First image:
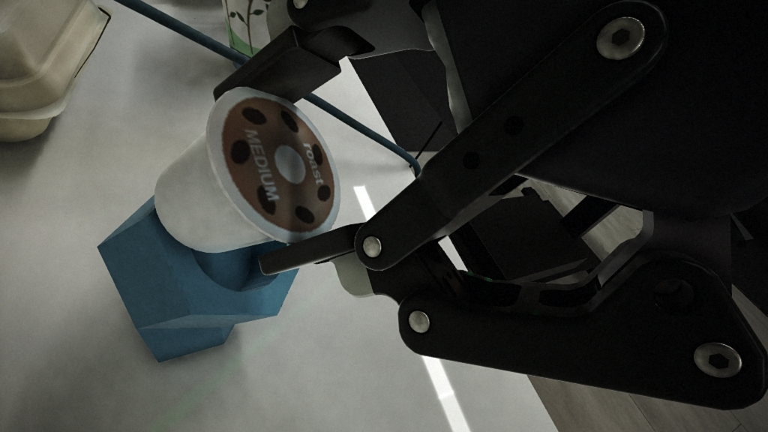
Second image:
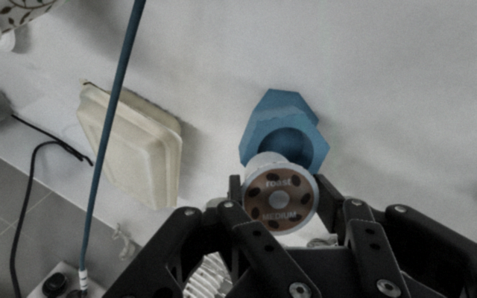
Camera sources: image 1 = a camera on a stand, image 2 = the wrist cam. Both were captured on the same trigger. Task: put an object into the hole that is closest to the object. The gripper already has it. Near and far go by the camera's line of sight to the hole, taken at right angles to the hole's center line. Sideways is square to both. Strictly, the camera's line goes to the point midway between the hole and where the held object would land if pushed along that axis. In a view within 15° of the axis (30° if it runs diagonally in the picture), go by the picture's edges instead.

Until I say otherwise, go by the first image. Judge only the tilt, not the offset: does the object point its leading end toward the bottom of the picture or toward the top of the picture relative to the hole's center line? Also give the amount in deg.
up, 1 degree
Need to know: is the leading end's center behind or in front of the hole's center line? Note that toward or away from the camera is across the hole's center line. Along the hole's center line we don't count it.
in front
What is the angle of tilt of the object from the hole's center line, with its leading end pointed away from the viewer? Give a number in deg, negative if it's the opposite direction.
-1
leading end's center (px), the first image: [206, 205]
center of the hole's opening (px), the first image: [244, 237]
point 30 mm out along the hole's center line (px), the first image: [294, 217]
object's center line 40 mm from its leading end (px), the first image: [279, 169]
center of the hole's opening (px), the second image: [285, 155]
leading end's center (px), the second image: [267, 173]
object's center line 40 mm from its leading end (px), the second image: [277, 197]
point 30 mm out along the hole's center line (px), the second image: [295, 170]
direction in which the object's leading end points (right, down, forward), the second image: [-0.05, -0.30, 0.95]
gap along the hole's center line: 3 mm
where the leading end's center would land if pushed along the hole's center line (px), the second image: [267, 172]
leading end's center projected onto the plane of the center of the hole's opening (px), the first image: [203, 208]
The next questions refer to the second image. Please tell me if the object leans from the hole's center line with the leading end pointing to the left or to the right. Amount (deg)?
left, 1 degree
